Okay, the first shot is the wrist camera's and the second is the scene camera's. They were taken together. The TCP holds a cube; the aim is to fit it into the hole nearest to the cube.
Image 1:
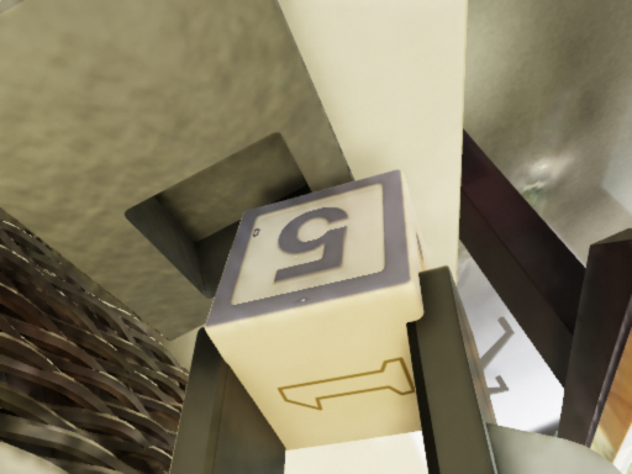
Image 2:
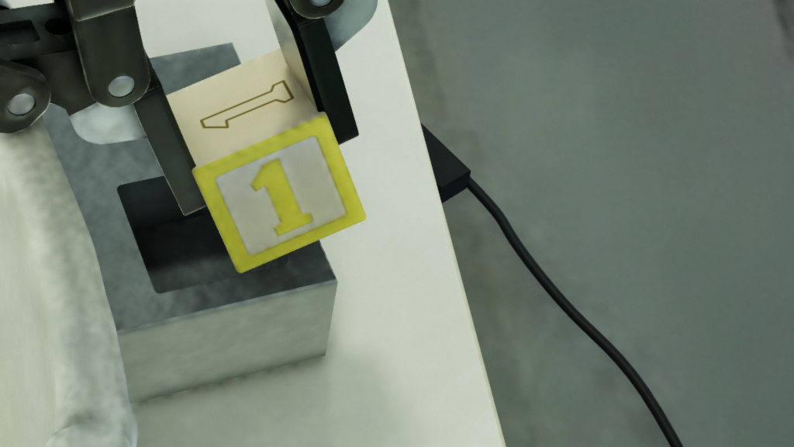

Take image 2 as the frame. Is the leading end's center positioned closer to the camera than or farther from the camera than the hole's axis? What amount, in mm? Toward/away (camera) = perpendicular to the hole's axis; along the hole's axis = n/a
Closer, 2.2 mm

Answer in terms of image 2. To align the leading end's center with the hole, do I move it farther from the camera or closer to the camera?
Farther

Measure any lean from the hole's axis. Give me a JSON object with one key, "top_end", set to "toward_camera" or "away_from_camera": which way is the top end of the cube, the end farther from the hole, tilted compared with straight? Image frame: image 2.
{"top_end": "away_from_camera"}

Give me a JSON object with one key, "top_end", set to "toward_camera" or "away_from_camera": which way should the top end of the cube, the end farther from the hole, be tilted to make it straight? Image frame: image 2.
{"top_end": "toward_camera"}

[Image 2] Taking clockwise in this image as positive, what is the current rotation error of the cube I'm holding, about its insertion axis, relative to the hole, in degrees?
+2°

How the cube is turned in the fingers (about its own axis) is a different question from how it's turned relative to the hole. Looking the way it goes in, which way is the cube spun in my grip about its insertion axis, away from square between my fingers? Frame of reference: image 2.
Clockwise

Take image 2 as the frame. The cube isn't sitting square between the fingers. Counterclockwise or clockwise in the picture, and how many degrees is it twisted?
Clockwise, 2°
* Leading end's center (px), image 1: x=345, y=254
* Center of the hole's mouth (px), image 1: x=239, y=225
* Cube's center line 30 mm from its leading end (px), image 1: x=339, y=377
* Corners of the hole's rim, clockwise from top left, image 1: x=120, y=212, x=278, y=129, x=335, y=235, x=208, y=300
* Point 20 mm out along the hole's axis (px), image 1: x=265, y=304
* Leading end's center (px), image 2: x=285, y=209
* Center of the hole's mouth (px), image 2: x=202, y=224
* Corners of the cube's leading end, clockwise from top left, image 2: x=206, y=198, x=329, y=145, x=369, y=220, x=239, y=276
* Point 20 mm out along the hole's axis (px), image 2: x=206, y=167
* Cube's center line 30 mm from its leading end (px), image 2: x=243, y=104
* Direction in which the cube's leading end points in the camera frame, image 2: [0.26, 0.73, 0.63]
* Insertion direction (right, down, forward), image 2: [-0.12, 0.62, 0.78]
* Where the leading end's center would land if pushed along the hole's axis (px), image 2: x=281, y=240
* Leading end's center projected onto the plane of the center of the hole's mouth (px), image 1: x=326, y=216
